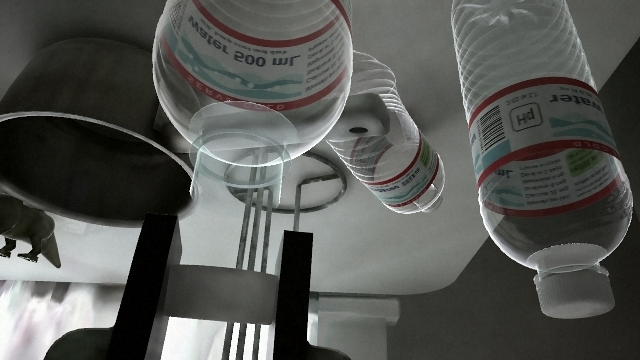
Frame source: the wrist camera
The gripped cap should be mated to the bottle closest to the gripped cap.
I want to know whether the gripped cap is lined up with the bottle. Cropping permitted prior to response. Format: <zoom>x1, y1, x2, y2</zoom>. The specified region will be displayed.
<zoom>70, 70, 330, 330</zoom>
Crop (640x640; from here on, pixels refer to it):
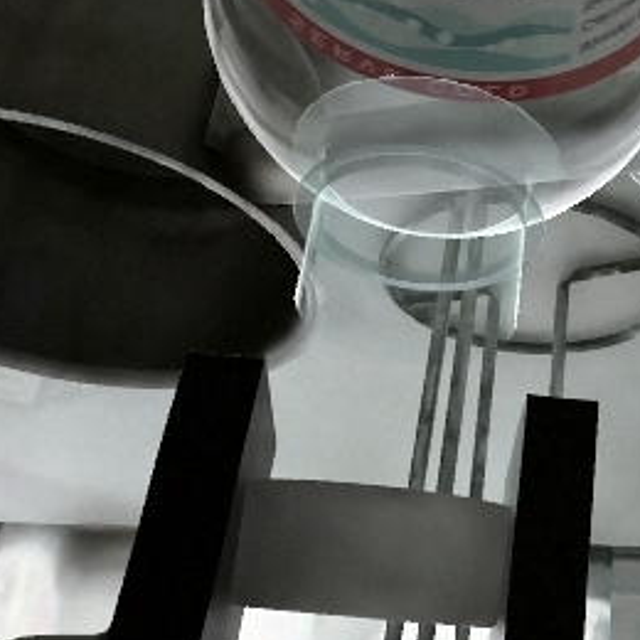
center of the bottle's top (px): (419,229)
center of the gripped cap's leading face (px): (381,499)
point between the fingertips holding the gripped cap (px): (395,412)
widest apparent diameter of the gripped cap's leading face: 283 px
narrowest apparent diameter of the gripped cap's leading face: 25 px
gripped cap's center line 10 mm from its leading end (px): (367,603)
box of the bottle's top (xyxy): [294, 153, 543, 293]
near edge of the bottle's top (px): (430,156)
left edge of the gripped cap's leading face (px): (239,484)
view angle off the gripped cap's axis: 85°
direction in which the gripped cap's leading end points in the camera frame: [0.08, -0.95, 0.29]
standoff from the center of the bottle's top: 32.1 mm
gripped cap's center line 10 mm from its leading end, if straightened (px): (367,599)
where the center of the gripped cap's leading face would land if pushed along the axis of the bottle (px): (420,230)
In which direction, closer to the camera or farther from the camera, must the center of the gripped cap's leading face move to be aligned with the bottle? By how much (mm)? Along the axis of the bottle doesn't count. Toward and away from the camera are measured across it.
0.0 mm
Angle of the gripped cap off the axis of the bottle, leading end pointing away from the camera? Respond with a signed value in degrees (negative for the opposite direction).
-15
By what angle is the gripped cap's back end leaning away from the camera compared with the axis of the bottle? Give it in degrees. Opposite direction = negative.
15
